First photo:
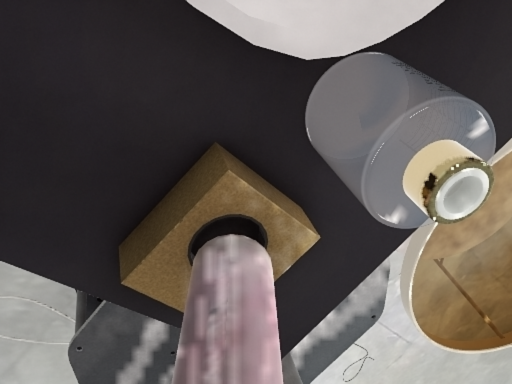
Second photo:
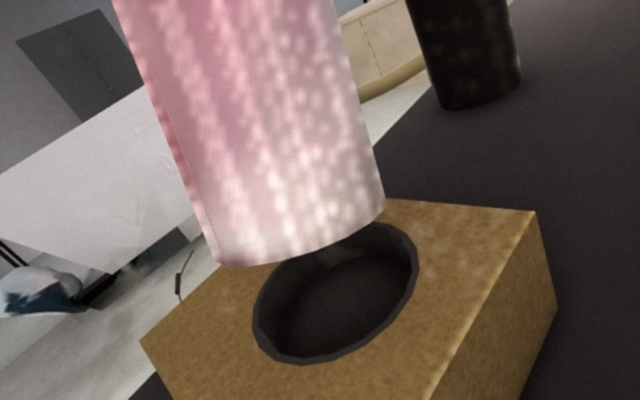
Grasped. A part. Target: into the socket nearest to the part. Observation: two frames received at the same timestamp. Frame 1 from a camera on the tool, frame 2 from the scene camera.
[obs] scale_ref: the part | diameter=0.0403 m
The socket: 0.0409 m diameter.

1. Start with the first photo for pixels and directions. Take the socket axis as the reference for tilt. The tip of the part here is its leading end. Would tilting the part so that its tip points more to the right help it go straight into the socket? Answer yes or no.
no
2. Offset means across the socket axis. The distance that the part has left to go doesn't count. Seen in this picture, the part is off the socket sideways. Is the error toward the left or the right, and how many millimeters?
Toward the left, 1.9 mm
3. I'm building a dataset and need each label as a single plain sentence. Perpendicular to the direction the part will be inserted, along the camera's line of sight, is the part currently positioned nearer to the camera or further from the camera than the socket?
It is positioned nearer to the camera.
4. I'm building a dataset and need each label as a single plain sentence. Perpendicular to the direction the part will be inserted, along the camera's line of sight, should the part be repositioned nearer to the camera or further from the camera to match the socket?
It should be repositioned further from the camera.
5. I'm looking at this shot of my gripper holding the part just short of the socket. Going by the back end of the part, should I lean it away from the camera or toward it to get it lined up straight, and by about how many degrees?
Away from the camera, 12.3°
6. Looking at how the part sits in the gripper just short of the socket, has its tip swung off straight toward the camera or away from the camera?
Its tip has swung 12.3° away from the camera.
